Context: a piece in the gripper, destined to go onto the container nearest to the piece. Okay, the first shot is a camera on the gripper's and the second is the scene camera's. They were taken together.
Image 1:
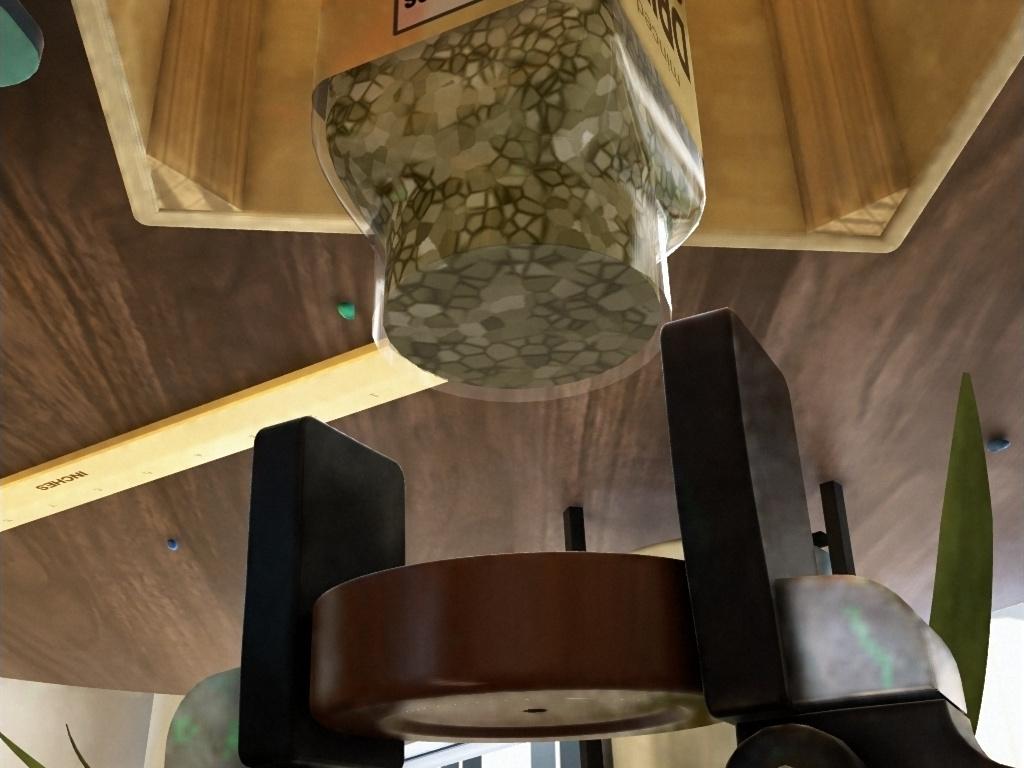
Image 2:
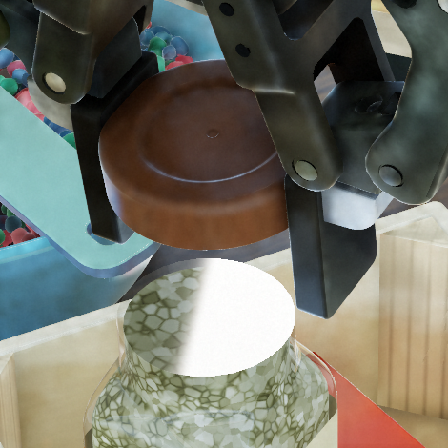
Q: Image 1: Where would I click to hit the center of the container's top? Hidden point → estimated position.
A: (521, 332)

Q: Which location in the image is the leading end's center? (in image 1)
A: (531, 604)

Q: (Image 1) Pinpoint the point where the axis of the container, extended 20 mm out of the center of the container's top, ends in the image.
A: (526, 482)

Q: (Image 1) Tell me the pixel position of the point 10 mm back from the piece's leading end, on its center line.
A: (535, 703)

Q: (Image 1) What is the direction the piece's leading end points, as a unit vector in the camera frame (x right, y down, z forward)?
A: [-0.02, -0.92, 0.39]

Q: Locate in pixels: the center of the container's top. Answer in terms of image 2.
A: (205, 315)

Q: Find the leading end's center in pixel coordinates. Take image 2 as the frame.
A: (219, 173)

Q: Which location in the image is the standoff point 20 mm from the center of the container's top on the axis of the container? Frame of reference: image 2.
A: (203, 241)

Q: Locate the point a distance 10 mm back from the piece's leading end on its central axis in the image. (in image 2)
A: (213, 135)

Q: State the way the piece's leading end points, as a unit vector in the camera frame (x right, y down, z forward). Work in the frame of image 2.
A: [0.08, 0.73, 0.68]

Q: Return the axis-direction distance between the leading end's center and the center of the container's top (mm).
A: 36 mm

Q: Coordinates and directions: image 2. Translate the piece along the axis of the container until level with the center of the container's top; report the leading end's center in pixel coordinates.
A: (223, 308)

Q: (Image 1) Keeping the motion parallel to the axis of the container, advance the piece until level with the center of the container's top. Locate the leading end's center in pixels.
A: (522, 314)

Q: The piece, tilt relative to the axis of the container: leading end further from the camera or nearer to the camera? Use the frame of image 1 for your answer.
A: Nearer

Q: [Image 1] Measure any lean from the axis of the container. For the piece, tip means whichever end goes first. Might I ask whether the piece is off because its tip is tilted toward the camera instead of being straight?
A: Yes

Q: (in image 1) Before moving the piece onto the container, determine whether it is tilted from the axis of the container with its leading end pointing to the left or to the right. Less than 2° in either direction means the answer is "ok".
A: ok

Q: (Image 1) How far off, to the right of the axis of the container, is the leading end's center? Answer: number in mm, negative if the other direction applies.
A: 0

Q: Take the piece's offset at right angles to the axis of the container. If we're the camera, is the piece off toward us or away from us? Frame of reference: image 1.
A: toward us

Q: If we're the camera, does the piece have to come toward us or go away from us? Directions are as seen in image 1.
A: away from us
